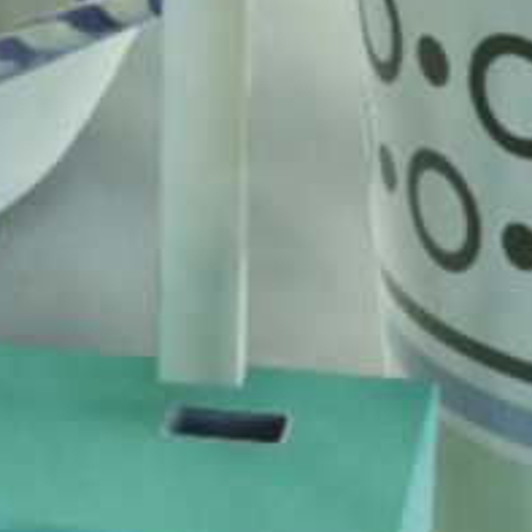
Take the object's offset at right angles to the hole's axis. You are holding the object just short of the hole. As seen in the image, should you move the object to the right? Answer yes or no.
Yes

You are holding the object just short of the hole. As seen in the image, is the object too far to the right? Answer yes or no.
No

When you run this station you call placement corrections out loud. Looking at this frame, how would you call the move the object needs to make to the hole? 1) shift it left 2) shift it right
2

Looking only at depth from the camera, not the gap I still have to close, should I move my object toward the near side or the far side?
Toward the near side.

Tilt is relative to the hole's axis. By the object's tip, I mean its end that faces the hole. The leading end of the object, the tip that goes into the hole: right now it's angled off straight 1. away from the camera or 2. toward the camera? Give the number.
2
